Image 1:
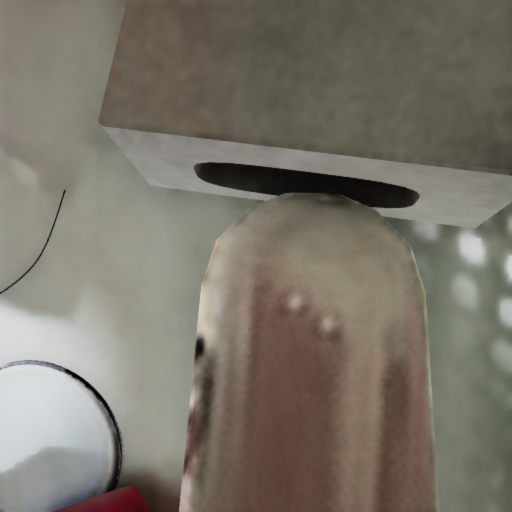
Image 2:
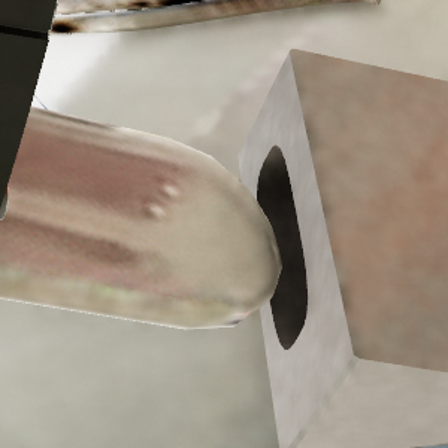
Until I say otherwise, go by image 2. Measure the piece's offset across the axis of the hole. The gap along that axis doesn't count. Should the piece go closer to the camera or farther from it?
Farther

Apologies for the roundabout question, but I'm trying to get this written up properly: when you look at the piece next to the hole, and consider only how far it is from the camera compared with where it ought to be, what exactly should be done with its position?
Move it farther from the camera

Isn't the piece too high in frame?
No

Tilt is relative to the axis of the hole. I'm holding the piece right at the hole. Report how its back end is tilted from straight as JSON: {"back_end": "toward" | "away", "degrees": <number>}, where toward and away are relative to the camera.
{"back_end": "toward", "degrees": 11}

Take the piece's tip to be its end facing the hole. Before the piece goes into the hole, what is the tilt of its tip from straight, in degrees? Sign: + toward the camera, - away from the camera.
-11°
